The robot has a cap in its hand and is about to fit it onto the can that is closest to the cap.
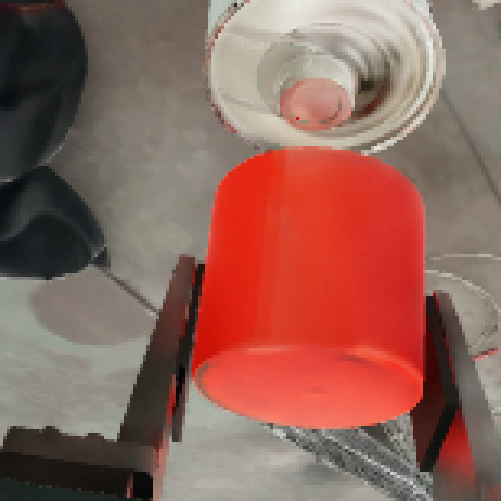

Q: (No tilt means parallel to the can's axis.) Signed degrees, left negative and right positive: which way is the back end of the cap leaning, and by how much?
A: -6°
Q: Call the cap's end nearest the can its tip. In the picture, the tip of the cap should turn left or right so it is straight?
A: left
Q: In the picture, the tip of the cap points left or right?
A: right
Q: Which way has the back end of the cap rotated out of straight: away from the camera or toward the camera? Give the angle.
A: Away from the camera, 8°
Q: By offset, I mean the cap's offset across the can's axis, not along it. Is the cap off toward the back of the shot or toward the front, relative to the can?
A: Toward the back
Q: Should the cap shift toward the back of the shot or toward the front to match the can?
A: Toward the front
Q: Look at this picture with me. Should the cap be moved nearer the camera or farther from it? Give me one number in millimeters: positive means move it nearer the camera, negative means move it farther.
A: +12.2 mm
